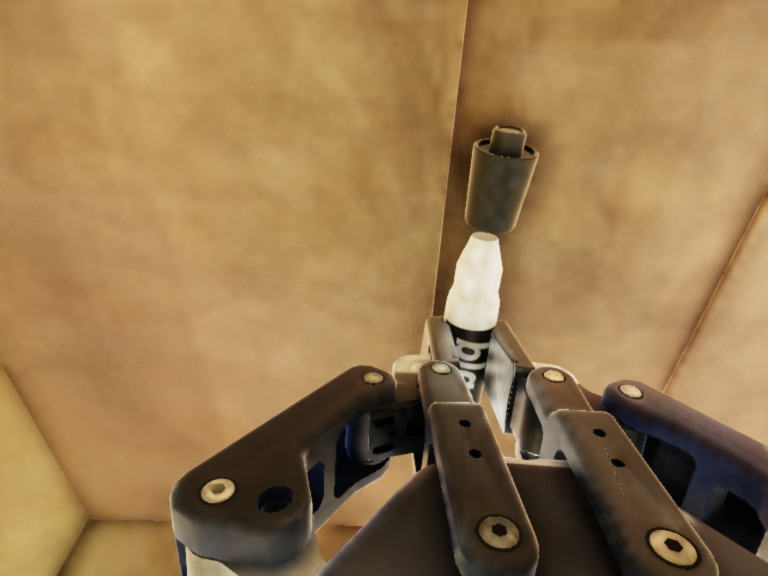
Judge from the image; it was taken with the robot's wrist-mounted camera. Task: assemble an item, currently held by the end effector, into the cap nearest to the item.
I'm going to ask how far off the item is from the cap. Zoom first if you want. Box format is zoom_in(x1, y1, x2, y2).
zoom_in(390, 170, 570, 350)
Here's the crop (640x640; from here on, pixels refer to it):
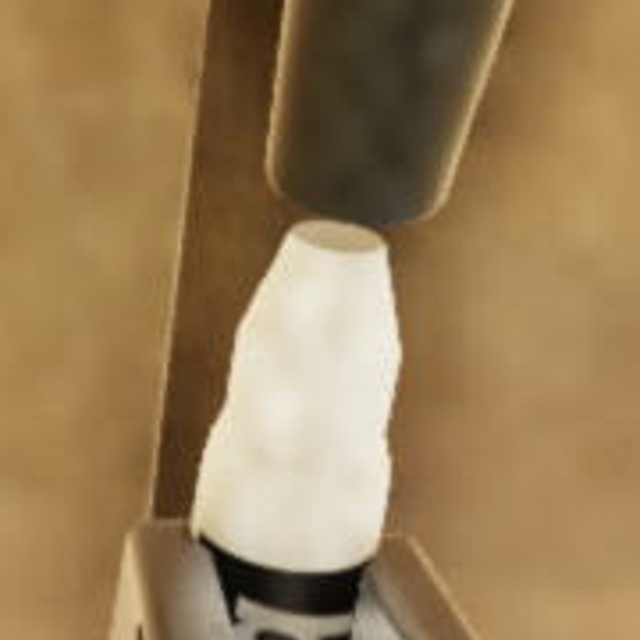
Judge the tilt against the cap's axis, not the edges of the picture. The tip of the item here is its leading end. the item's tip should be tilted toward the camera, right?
yes
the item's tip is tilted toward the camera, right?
no
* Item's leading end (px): (337, 236)
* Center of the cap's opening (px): (354, 182)
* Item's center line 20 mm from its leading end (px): (300, 442)
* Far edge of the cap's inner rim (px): (361, 149)
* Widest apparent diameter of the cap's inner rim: 173 px
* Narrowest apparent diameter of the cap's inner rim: 71 px
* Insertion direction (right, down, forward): [0.08, -0.82, -0.56]
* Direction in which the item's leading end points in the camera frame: [0.08, -0.90, -0.44]
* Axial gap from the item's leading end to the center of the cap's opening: 4.2 mm
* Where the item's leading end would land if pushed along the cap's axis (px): (347, 193)
